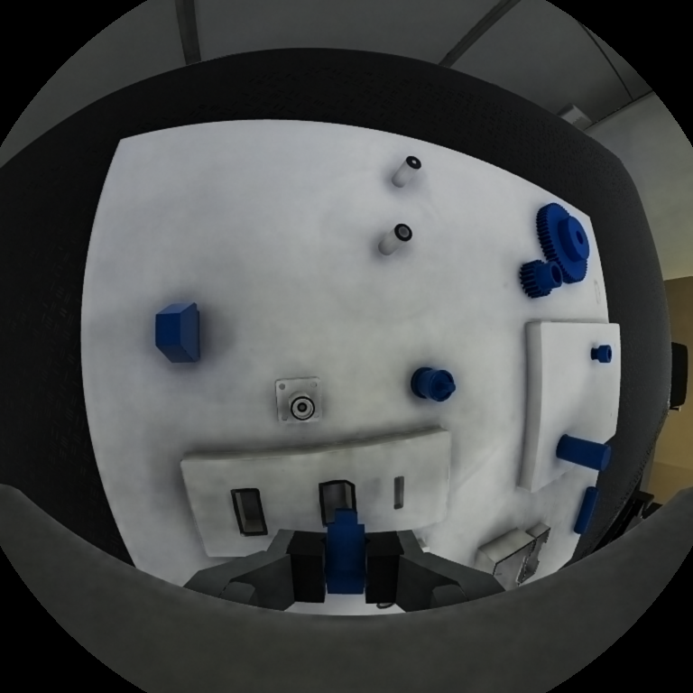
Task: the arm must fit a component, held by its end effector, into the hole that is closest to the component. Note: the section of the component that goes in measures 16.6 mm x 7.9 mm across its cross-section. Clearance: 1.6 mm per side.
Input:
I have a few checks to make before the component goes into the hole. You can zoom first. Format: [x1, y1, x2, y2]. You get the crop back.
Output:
[270, 450, 440, 620]
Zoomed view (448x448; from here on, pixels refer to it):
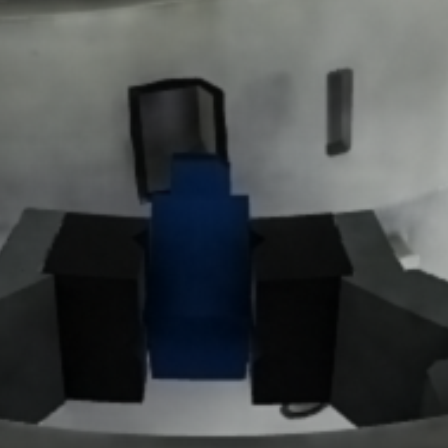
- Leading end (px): [201, 188]
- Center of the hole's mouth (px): [180, 141]
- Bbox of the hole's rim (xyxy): [139, 86, 218, 195]
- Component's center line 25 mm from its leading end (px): [198, 340]
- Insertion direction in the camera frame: [-0.25, 0.02, 0.97]
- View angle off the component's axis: 54°
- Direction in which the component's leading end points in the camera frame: [0.01, -0.30, 0.96]
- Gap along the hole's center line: 13.2 mm
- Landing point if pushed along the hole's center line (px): [180, 143]
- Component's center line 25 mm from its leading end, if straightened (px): [256, 298]

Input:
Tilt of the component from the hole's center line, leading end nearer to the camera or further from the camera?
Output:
Nearer

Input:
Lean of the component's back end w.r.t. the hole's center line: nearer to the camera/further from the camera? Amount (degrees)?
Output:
Further, 13°

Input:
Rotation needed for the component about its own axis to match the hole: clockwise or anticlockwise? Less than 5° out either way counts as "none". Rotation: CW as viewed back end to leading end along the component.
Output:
none

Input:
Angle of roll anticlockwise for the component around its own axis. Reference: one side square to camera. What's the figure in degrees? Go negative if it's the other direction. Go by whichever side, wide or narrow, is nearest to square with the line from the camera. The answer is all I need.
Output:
0

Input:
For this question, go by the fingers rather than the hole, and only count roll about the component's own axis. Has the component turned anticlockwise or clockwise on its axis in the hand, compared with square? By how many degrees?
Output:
0°

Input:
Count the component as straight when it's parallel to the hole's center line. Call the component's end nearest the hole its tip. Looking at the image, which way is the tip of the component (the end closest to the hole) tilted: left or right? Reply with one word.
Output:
right

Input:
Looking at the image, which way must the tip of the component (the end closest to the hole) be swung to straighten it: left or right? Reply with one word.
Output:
left
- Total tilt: 24°
